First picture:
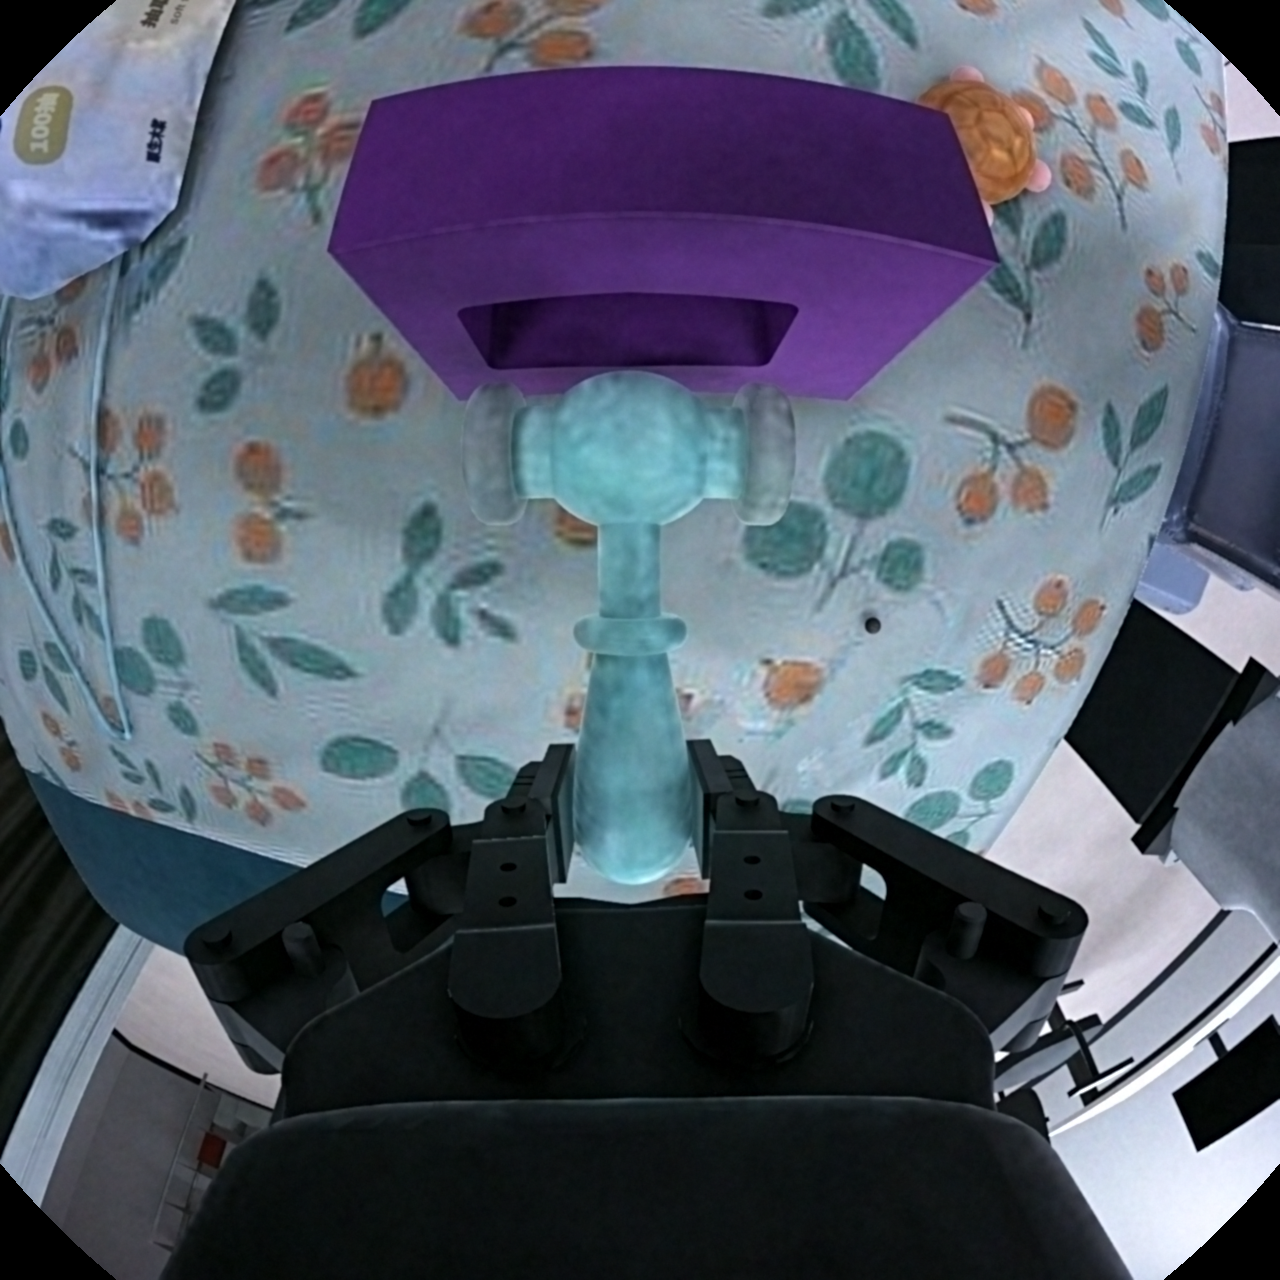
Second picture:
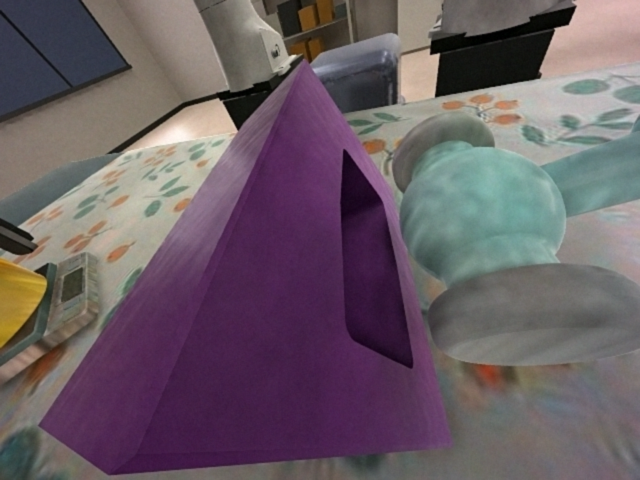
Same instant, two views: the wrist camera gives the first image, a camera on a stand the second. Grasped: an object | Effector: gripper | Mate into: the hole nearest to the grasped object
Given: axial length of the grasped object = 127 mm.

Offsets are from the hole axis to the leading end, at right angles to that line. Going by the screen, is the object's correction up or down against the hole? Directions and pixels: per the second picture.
The correction is up on the screen.
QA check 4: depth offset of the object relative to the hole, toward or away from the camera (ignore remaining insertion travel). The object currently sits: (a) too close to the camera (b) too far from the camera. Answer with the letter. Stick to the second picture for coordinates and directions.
b
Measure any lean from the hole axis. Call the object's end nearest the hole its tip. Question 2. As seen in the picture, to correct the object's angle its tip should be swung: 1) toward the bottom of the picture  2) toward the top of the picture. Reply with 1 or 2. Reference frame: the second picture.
1
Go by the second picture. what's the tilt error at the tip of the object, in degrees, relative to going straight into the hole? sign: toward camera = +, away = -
+4°
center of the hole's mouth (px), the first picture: (628, 334)
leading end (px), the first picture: (628, 374)
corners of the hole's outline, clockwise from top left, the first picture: (450, 305), (805, 300), (765, 369), (492, 373)
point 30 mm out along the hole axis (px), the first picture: (629, 455)
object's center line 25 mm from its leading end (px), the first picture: (628, 476)
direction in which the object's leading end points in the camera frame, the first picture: [0.00, -0.99, -0.15]
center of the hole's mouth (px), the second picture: (372, 238)
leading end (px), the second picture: (403, 238)
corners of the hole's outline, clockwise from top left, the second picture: (340, 142), (384, 203), (417, 372), (340, 334)
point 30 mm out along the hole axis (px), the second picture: (473, 197)
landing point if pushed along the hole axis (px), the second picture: (380, 246)
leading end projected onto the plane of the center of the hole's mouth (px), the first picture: (628, 344)
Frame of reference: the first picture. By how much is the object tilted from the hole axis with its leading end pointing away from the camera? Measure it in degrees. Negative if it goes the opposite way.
-5
